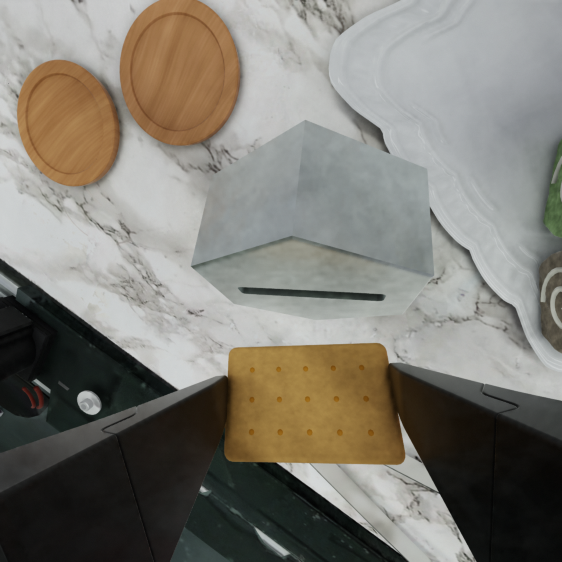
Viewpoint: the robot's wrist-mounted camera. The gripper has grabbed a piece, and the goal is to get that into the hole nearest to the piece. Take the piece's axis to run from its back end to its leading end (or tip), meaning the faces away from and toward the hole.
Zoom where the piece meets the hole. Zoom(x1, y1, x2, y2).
zoom(210, 230, 490, 510)
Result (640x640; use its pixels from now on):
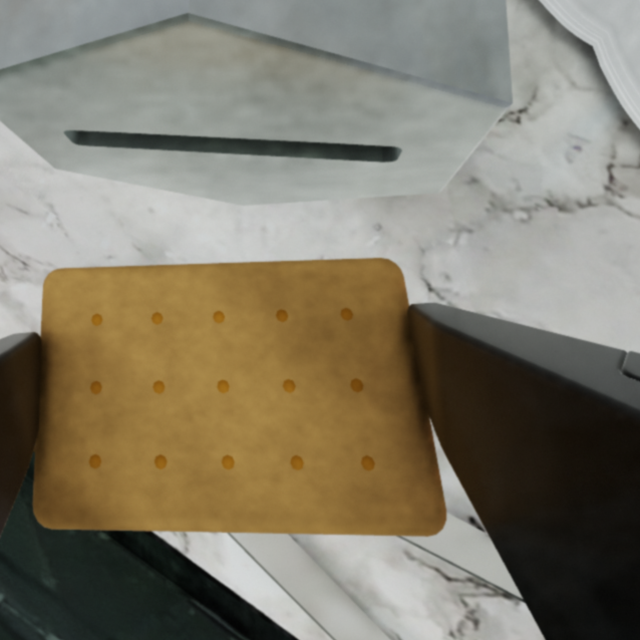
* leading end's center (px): [217, 265]
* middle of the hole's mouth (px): [225, 145]
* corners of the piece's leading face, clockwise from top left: [44, 266], [399, 254], [391, 265], [56, 275]
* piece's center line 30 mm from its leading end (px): [224, 471]
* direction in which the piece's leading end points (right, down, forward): [0.00, -0.91, 0.42]
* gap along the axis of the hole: 22 mm
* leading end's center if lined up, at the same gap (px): [214, 267]
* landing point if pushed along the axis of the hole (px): [227, 141]
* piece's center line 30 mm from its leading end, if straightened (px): [200, 468]
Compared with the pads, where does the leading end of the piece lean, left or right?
right
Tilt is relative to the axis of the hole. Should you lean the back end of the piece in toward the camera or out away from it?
away
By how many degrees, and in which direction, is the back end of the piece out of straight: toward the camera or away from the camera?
5°, toward the camera
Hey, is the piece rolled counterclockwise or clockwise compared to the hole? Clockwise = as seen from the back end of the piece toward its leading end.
clockwise
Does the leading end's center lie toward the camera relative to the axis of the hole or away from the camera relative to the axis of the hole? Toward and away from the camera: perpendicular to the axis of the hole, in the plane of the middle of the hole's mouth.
toward
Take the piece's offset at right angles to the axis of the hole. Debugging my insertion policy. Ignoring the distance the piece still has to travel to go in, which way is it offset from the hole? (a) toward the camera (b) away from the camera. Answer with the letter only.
a
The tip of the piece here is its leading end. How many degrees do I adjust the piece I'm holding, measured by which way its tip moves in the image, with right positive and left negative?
7°
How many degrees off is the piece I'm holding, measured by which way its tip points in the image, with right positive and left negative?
-7°
